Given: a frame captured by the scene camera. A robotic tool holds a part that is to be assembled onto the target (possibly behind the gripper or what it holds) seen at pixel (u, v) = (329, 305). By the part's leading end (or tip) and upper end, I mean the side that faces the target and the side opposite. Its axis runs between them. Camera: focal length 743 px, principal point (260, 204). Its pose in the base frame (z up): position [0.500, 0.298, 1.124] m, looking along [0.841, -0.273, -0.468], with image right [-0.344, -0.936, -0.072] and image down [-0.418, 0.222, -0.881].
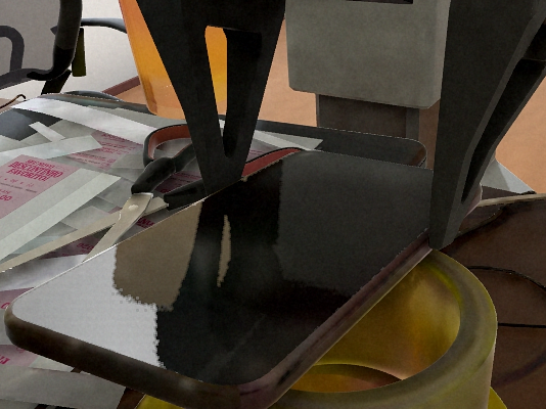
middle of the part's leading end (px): (285, 255)
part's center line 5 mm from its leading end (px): (286, 240)
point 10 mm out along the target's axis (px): (328, 277)
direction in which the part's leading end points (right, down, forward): [0.00, 0.93, 0.37]
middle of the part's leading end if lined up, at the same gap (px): (328, 277)
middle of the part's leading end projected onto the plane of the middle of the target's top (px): (287, 282)
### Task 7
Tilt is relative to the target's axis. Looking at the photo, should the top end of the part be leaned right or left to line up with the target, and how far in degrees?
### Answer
Left, 4°
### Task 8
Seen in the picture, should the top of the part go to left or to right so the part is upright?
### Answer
left
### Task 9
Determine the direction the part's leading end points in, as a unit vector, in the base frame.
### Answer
[-0.07, 0.10, -0.99]
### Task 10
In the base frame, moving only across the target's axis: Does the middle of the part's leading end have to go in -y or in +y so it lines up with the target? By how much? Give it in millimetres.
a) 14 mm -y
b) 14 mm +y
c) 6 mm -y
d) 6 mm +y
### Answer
c
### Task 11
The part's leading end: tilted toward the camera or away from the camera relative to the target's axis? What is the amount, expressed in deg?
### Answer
6° toward
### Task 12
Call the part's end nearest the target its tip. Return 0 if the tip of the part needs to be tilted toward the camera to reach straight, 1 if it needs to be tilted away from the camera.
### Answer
1
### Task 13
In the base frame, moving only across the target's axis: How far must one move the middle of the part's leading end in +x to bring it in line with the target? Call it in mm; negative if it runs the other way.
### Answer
-17
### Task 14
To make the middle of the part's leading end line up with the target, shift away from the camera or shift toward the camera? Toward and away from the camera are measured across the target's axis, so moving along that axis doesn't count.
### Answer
toward
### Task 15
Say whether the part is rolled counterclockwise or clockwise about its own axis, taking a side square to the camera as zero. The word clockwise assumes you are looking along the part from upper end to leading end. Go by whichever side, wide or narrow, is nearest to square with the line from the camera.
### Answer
clockwise
